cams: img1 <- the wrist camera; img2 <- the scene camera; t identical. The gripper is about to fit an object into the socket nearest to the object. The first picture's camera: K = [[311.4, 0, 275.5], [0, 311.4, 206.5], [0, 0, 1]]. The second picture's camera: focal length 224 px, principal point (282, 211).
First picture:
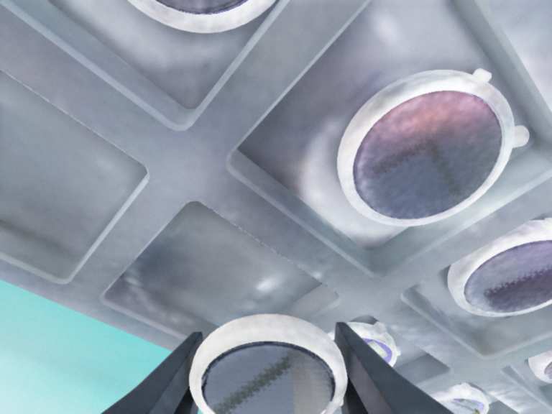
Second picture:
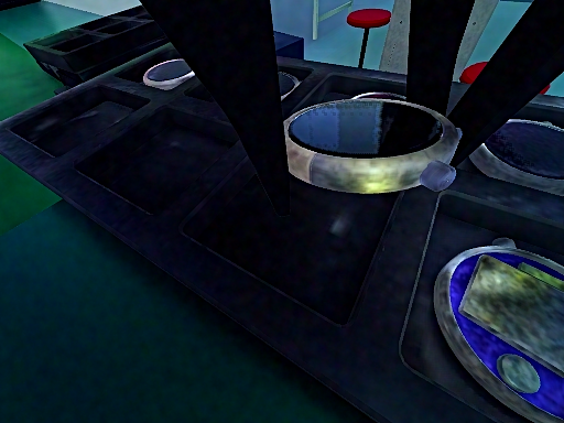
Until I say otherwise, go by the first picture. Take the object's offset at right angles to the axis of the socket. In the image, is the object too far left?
No
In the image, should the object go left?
Yes
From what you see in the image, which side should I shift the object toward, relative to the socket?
The left
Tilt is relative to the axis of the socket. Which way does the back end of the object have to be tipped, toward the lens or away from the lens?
Away from the lens
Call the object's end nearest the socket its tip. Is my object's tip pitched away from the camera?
Yes.
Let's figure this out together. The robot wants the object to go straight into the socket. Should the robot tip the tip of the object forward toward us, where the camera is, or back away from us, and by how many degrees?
Forward toward us, 12 degrees.
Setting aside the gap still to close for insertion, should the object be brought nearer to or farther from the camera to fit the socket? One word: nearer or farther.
nearer
